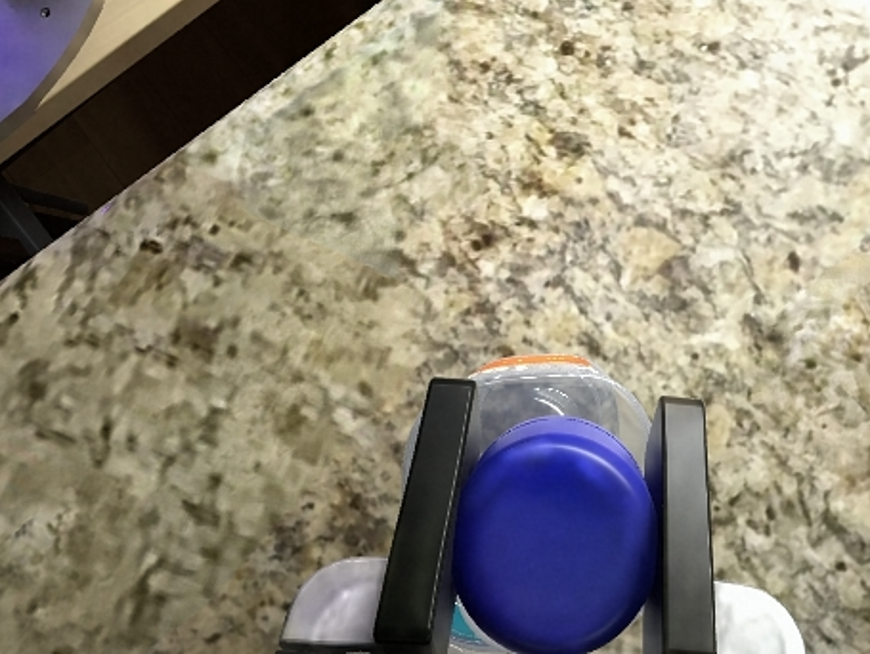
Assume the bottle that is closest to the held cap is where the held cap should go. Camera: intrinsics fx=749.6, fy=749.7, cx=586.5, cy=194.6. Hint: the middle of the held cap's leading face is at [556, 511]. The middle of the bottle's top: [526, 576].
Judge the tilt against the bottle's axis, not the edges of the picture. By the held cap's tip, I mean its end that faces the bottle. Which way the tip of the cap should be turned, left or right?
It should be turned to the left.

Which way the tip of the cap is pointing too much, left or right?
It points too much to the right.

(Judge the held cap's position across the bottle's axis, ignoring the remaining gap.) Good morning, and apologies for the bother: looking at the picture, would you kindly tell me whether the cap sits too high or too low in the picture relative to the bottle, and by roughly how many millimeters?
Too high, by 12 mm

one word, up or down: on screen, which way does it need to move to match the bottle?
down

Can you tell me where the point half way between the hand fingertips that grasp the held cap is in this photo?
[564, 413]

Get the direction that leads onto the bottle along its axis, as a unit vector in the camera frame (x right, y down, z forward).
[-0.05, 0.17, 0.98]

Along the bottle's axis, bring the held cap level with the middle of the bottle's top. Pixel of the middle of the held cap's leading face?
[556, 501]

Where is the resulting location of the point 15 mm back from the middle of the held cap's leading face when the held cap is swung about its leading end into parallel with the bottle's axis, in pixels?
[557, 535]

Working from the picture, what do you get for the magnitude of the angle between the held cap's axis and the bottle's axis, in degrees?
2
